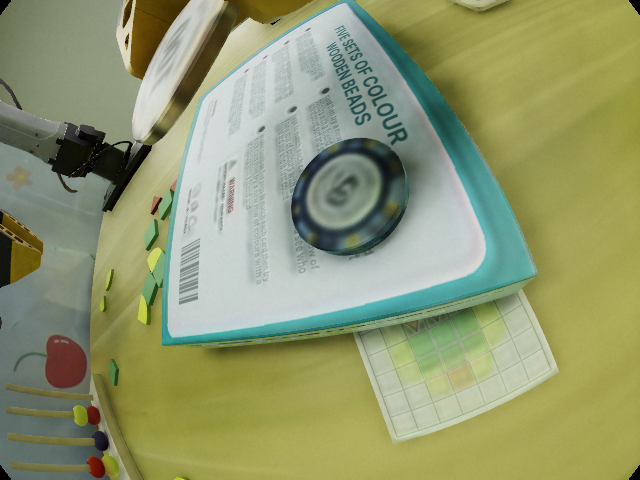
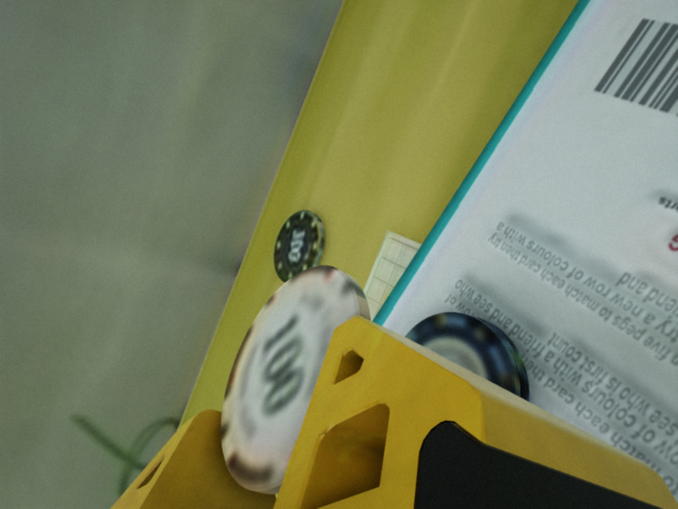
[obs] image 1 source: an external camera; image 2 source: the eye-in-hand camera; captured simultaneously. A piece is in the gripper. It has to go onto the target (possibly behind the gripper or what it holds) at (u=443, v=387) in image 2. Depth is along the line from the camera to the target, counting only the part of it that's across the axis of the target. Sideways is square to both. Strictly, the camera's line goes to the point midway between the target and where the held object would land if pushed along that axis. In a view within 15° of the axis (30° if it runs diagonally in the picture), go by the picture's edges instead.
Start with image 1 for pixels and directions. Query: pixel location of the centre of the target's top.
[341, 188]
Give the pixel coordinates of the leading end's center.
[182, 57]
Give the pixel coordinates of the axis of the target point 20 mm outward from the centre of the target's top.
[305, 154]
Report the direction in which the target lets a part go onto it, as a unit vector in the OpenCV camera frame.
[0.52, 0.29, 0.80]
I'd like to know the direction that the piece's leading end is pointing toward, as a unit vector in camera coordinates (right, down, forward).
[0.58, 0.05, 0.81]
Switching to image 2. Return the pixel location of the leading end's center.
[296, 373]
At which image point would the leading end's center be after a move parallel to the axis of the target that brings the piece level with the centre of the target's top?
[475, 391]
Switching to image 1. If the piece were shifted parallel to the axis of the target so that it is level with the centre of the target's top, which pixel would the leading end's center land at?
[323, 175]
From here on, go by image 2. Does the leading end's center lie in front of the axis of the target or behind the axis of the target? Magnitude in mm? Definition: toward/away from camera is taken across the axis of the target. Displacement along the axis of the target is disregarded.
in front, 9.7 mm
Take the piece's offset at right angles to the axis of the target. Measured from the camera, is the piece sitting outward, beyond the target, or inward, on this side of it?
Inward
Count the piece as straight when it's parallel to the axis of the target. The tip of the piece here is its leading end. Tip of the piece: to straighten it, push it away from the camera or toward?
Away
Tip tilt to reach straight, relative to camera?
6° away from the camera.
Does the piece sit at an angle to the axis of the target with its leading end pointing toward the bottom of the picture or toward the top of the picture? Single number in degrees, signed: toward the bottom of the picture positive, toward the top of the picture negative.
13
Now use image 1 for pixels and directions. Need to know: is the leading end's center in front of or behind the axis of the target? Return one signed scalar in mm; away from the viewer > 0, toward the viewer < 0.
9.6
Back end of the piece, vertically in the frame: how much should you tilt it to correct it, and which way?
12°, up
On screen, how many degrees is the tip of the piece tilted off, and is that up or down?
12°, up
